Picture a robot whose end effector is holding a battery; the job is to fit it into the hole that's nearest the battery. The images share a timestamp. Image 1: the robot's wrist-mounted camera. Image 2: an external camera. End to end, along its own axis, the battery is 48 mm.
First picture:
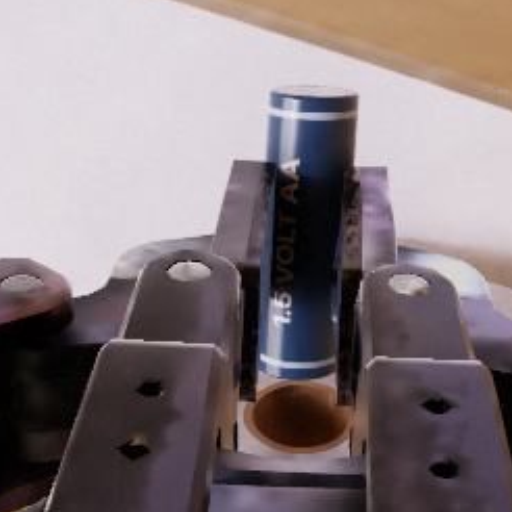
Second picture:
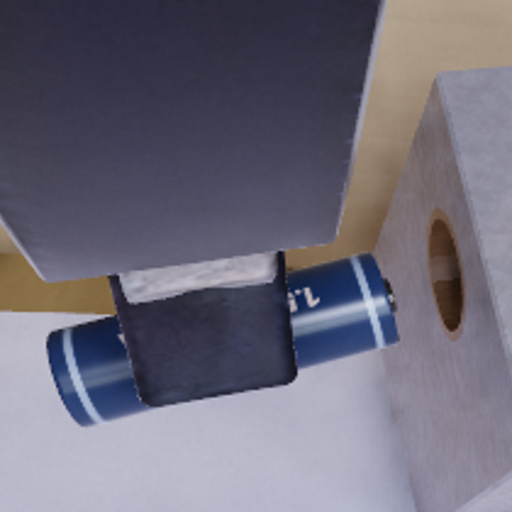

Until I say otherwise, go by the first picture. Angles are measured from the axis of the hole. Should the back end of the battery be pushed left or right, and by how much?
Left, 2°

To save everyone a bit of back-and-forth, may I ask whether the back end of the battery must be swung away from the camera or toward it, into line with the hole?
Toward

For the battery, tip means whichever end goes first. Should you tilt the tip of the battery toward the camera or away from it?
away

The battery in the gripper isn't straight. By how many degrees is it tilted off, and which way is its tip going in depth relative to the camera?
10°, tip toward the camera

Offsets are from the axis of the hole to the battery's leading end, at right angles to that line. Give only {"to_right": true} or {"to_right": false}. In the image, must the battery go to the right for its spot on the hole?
{"to_right": true}

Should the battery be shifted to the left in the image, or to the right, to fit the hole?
It should be shifted to the right.

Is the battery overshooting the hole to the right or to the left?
left

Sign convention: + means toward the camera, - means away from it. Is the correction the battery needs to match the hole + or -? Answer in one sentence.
The correction is +.

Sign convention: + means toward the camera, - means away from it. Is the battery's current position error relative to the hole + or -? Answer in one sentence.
The error is -.

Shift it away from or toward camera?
Toward
